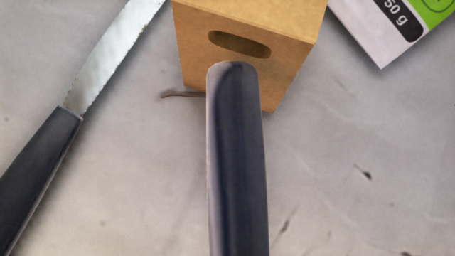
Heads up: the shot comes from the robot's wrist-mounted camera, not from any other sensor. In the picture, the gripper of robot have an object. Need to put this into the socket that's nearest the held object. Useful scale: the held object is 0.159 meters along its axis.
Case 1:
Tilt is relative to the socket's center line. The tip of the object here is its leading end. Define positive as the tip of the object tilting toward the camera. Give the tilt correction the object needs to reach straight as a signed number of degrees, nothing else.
-8
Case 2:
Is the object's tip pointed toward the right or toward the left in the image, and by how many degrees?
Toward the left, 20°
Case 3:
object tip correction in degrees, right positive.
20
